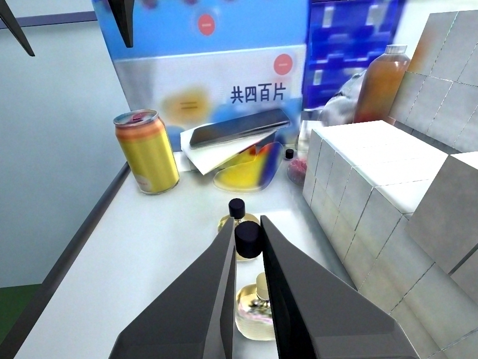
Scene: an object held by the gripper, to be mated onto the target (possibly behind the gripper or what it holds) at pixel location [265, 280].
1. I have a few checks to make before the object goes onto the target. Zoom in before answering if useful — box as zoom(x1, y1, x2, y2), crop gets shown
zoom(210, 210, 310, 310)
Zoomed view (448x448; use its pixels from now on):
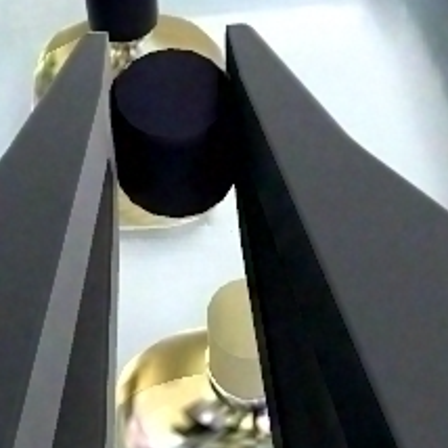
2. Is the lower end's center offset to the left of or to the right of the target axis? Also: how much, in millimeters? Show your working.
Lower end at [176, 166], target at [247, 317]
Gap along the axis ≈ 31.6 mm
Pushed straight on, it lands at [185, 301]
Its miss has a component of 61.6 px to the left
Scale that way ≈ 7.04 px/mm
Offset = 61.6 / 7.04 = 8.8 mm
Answer: Left, 8.8 mm
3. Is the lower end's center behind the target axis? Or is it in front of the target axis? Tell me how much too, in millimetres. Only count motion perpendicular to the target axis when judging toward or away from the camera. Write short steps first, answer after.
Lower end at [176, 166], target at [247, 317]
Gap along the axis ≈ 31.6 mm
Pushed straight on, it lands at [185, 301]
Its miss has a component of 16.0 px away from the viewer
Scale that way ≈ 6.86 px/mm
Offset = 16.0 / 6.86 = 2.3 mm
Answer: Behind, 2.3 mm
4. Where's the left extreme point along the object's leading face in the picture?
[115, 166]
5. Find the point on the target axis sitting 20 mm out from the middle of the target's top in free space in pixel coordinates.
[248, 236]
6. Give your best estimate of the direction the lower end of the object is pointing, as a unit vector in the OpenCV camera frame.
[0.07, 0.81, 0.58]
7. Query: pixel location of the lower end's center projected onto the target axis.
[248, 182]
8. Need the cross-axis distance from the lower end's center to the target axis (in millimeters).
9.1 mm
